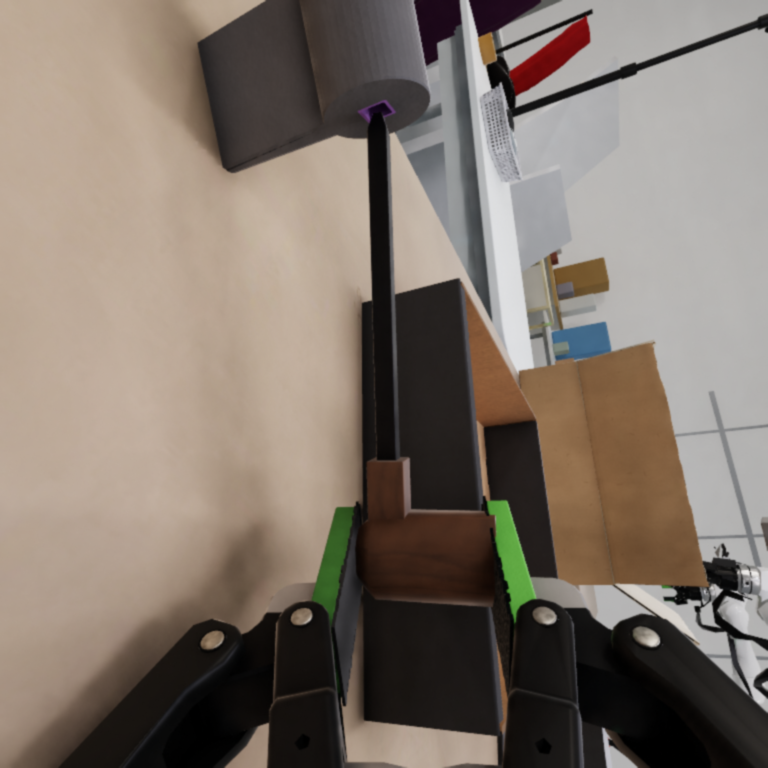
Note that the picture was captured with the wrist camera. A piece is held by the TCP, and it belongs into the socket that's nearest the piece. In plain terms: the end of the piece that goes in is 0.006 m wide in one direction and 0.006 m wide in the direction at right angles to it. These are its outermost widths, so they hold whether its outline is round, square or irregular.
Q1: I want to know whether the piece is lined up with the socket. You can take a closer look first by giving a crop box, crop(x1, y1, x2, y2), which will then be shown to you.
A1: crop(300, 70, 430, 200)
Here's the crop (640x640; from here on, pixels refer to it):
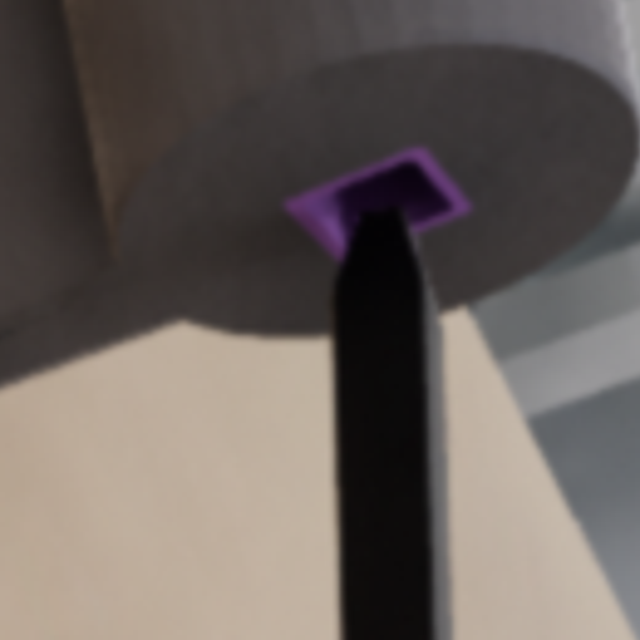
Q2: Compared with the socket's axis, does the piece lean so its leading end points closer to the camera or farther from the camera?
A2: farther
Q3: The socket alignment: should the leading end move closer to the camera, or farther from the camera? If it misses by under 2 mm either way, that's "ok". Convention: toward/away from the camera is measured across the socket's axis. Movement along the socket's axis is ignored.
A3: ok
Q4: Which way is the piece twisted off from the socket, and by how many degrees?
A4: Clockwise, 9°
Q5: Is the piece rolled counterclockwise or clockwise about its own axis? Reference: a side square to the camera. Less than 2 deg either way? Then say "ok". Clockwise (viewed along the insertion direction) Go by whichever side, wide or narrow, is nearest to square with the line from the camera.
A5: counterclockwise
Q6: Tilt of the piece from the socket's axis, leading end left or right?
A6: right
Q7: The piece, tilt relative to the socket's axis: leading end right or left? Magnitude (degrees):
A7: 9 deg right
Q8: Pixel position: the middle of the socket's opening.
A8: [379, 206]
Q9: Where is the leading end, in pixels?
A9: [384, 218]
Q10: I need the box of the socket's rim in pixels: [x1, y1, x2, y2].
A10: [300, 157, 455, 252]
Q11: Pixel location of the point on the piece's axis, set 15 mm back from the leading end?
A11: [391, 454]
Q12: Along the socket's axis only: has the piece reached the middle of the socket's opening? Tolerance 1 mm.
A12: yes
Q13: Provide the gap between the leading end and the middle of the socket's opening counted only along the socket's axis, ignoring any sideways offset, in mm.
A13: 1
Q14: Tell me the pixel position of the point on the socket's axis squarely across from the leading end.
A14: [381, 216]
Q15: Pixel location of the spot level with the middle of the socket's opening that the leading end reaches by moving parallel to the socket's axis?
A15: [382, 208]
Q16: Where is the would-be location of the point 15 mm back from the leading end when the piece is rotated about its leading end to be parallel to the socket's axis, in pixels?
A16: [429, 457]
